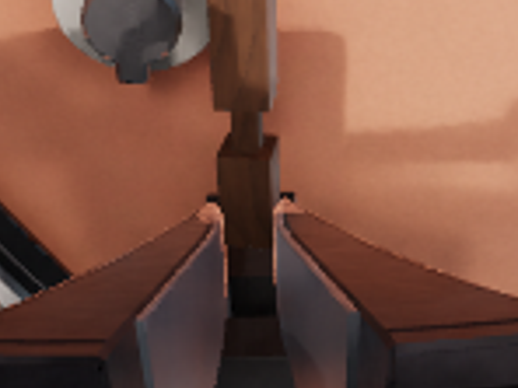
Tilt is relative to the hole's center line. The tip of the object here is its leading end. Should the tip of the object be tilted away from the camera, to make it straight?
Yes
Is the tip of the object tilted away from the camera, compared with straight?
No
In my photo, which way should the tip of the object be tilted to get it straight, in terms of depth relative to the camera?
Away from the camera
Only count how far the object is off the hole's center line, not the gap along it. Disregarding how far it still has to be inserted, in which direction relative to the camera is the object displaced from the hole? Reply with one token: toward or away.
away
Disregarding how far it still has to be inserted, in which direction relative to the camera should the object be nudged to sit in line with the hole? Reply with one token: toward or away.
toward
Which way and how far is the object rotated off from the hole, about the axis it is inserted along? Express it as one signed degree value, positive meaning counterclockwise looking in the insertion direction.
-10°
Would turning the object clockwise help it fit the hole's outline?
No.
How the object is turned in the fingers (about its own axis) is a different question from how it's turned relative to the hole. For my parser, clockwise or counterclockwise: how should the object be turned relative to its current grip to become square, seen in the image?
counterclockwise
